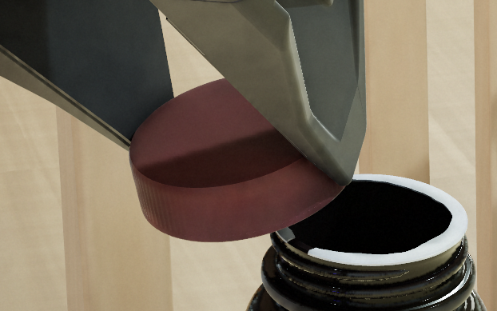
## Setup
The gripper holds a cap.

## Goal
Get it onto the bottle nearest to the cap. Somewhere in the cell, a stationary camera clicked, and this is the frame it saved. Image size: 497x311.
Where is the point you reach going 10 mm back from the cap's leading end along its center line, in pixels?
[235, 134]

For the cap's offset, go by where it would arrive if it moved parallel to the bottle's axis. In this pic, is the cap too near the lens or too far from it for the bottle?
Too far

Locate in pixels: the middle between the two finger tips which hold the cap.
[250, 143]

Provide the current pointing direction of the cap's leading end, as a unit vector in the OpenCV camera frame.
[0.20, 0.84, 0.50]

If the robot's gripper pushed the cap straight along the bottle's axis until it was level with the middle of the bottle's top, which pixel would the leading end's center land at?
[248, 205]

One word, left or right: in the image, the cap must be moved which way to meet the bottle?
right

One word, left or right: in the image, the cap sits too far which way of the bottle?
left

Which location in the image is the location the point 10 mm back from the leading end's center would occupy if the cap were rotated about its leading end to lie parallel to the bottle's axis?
[248, 130]

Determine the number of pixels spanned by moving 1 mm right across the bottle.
5.4

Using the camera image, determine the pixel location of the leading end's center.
[248, 179]

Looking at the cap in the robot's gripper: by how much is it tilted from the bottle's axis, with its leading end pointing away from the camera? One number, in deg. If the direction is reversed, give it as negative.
+5

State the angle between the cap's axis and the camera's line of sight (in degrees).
60
